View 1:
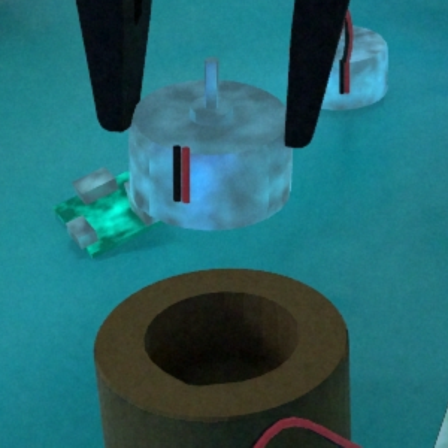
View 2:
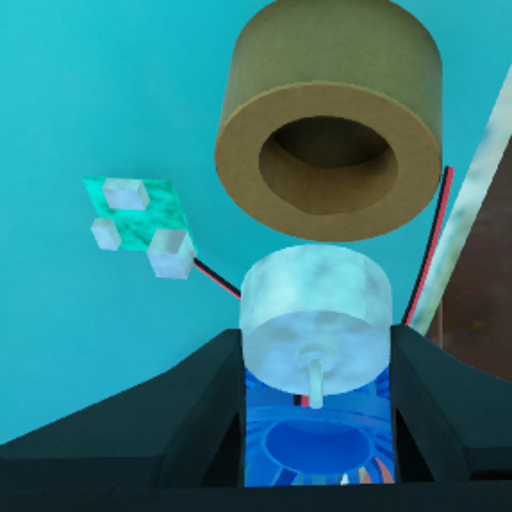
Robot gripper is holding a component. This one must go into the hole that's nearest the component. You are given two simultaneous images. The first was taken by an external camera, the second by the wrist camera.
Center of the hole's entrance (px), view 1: (220, 337)
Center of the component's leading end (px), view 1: (210, 186)
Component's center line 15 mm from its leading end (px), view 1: (211, 97)
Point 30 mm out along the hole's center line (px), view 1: (208, 171)
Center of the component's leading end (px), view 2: (316, 292)
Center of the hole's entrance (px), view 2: (327, 168)
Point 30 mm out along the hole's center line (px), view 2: (314, 302)
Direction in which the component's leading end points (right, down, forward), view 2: [0.00, -0.70, 0.72]
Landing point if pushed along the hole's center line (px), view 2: (327, 169)
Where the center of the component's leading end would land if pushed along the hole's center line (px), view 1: (220, 338)
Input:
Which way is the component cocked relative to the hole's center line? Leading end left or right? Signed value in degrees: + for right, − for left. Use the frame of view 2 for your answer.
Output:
-4
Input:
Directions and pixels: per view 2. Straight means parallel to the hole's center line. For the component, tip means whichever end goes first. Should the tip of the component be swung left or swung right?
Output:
It should be swung right.
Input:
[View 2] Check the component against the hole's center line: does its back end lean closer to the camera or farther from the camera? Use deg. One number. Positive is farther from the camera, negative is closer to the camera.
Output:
1
